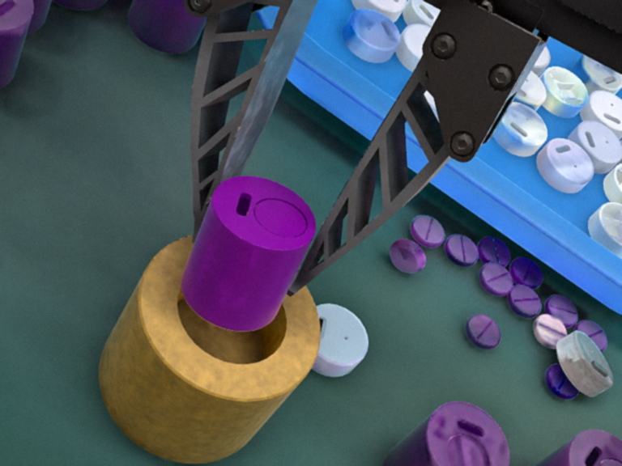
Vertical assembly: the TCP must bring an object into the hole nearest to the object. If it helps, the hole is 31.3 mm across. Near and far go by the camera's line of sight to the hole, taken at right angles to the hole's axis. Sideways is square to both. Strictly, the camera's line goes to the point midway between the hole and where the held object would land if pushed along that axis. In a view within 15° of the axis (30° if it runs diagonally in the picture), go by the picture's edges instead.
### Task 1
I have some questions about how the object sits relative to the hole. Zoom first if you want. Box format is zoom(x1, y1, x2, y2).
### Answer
zoom(70, 110, 320, 360)
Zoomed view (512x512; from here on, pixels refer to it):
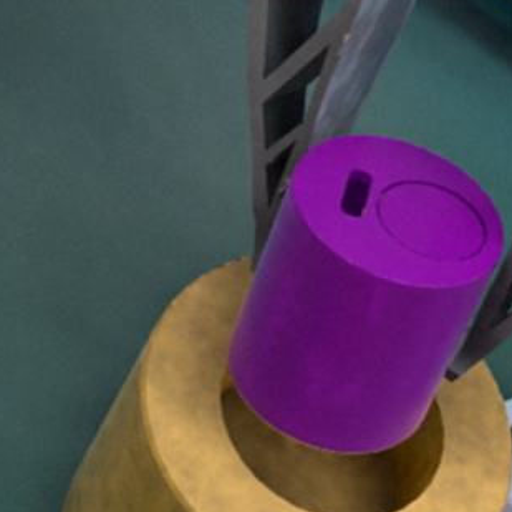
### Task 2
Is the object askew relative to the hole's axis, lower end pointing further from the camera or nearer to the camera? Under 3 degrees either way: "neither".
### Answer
Nearer
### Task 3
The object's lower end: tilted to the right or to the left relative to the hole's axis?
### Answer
Right
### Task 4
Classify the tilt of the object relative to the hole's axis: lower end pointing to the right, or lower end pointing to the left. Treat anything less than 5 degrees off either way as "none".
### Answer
Right
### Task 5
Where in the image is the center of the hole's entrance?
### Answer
[334, 414]
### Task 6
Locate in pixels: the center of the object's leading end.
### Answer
[328, 375]
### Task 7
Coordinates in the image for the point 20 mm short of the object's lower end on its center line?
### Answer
[374, 266]
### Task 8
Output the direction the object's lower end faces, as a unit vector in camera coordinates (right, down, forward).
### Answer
[-0.34, 0.72, 0.61]
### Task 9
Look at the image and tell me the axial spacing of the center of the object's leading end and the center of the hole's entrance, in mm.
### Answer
5.5 mm
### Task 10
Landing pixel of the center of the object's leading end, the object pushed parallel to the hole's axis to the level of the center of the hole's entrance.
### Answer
[313, 396]
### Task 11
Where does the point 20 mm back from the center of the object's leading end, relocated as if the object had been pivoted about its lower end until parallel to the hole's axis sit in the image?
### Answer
[383, 294]
